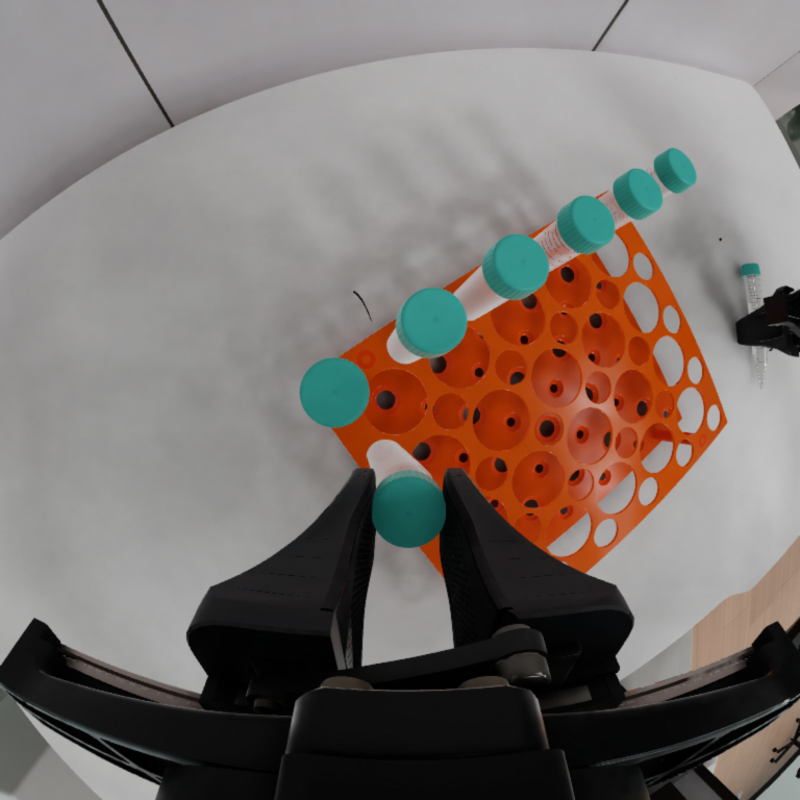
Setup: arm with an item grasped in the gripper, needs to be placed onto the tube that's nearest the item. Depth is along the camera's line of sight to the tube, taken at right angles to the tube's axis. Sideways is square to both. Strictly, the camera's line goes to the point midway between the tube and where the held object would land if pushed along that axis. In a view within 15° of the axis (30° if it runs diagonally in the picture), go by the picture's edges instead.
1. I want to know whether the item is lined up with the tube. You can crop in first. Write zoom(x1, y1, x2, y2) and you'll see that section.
zoom(340, 440, 470, 570)
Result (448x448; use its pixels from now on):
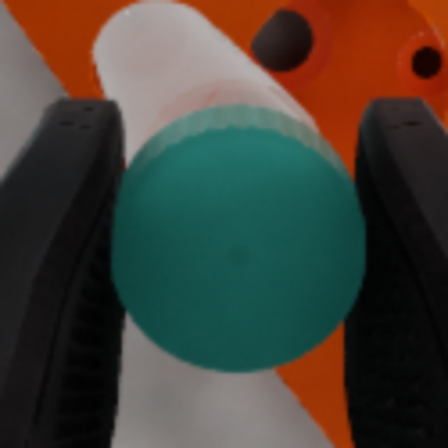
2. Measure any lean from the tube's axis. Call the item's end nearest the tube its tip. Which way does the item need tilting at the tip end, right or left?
Left
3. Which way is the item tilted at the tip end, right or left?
Right
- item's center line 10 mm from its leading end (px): [238, 253]
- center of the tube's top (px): [232, 174]
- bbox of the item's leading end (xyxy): [112, 103, 360, 343]
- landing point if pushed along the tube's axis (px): [232, 218]
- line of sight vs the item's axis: 13 deg
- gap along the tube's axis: 0.2 cm
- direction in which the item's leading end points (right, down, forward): [0.00, 0.04, 1.00]
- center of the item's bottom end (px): [236, 225]
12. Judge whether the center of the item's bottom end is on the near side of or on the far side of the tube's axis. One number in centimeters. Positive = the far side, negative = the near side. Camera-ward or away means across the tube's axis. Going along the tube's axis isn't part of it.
0.4
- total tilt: 8 deg
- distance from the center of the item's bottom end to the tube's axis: 0.4 cm
